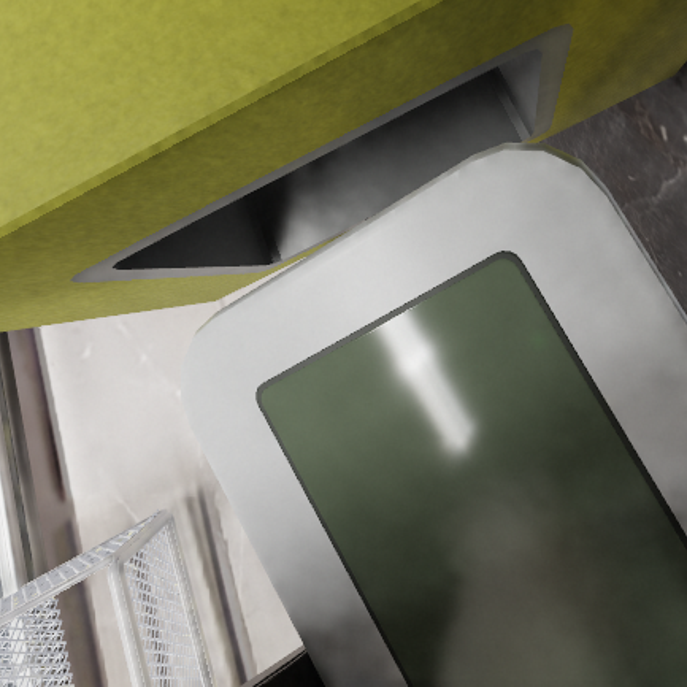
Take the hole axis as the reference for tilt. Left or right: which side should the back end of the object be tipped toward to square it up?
Left
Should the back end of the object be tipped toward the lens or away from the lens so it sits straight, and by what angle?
Toward the lens, 8.9°
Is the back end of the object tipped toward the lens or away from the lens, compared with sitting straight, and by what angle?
Away from the lens, 8.9°
